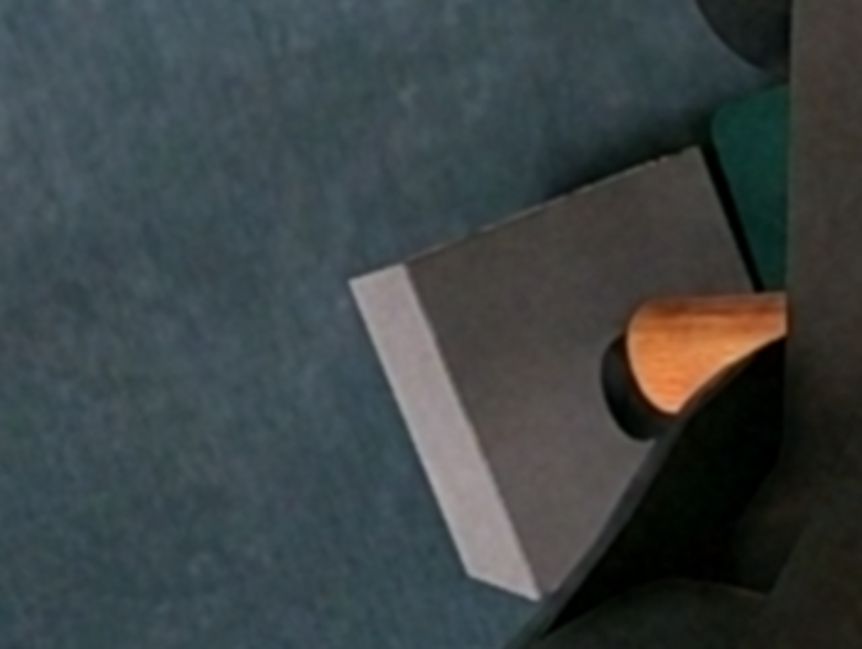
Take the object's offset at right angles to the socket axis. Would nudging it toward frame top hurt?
Yes
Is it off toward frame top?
Yes
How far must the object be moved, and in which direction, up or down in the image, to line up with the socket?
7.7 mm down
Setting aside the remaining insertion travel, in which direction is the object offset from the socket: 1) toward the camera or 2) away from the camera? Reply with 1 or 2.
1
